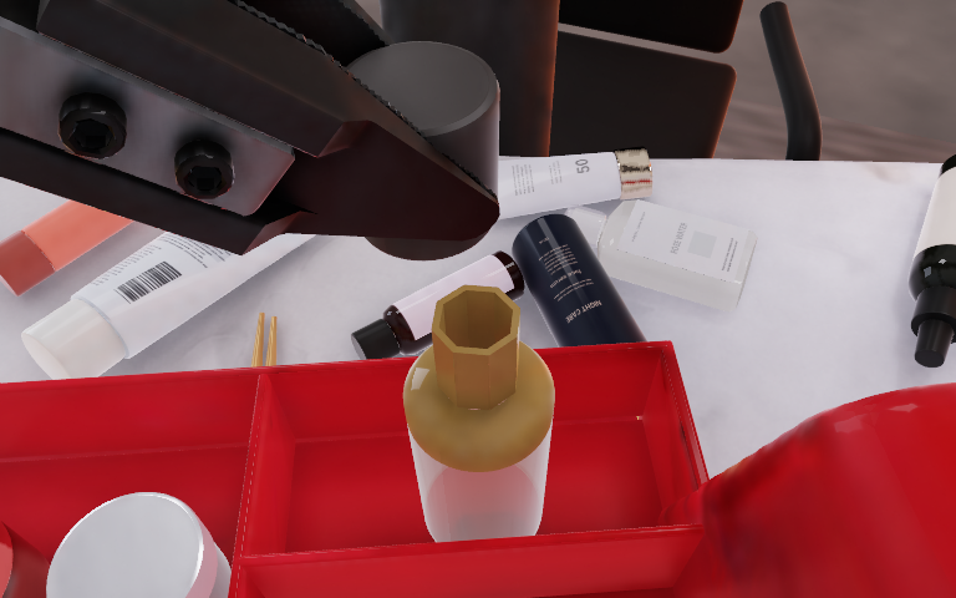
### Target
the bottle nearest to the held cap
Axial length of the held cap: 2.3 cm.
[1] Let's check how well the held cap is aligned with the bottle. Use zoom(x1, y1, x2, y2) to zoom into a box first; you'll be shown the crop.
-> zoom(150, 0, 700, 550)
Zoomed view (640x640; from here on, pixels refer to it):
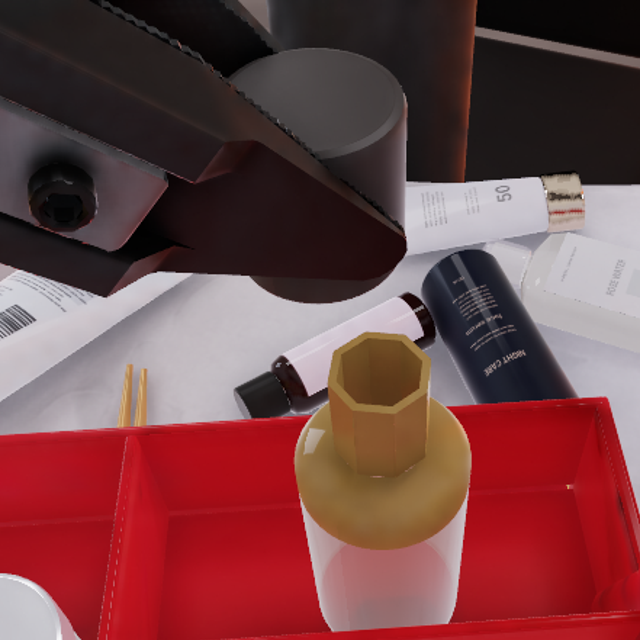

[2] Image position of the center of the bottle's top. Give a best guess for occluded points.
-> (378, 370)

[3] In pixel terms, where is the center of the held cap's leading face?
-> (321, 246)

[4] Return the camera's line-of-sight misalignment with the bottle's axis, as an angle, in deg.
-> 37.2°

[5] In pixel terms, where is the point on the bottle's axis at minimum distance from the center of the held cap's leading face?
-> (373, 224)

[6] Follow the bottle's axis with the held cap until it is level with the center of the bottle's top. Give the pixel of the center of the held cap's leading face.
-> (336, 391)

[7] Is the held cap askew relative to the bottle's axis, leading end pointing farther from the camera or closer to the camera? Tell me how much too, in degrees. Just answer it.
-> closer, 1.0°

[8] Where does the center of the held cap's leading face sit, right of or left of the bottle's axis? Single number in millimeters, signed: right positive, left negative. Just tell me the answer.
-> -7.1

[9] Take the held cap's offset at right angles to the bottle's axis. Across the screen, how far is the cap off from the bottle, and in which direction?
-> 7.1 mm to the left

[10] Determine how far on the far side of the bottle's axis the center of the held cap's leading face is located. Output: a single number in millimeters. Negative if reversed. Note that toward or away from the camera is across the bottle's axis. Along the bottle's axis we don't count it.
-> -3.6
